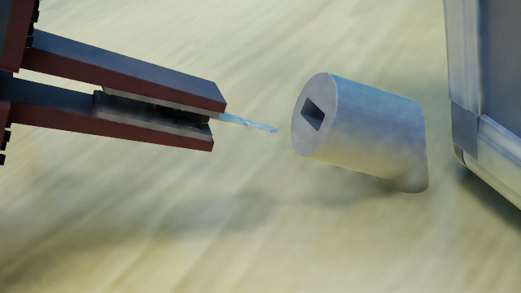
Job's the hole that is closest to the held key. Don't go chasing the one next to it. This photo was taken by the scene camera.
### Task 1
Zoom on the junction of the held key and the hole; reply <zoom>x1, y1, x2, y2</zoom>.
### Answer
<zoom>210, 60, 380, 230</zoom>
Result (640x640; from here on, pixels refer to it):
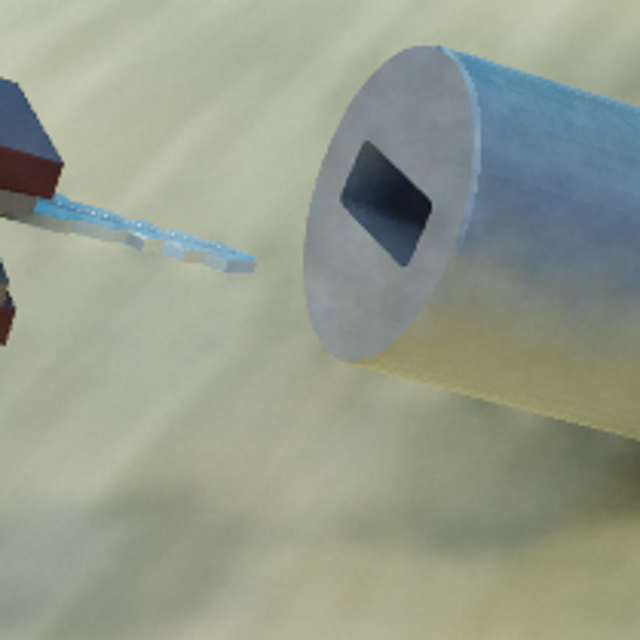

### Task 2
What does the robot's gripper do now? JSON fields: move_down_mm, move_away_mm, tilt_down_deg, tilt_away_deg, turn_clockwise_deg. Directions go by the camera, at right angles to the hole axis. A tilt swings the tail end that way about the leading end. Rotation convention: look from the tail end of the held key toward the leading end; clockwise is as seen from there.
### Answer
{"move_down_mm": -8.9, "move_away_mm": -5.1, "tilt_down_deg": 0, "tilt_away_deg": -15, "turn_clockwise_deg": 0}
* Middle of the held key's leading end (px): (254, 266)
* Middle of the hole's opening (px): (385, 202)
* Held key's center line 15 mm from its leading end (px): (99, 224)
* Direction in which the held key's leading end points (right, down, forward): [0.95, 0.25, 0.17]
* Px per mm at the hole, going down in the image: 10.8
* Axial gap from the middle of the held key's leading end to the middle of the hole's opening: 9 mm
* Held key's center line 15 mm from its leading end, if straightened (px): (111, 227)
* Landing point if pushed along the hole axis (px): (335, 288)
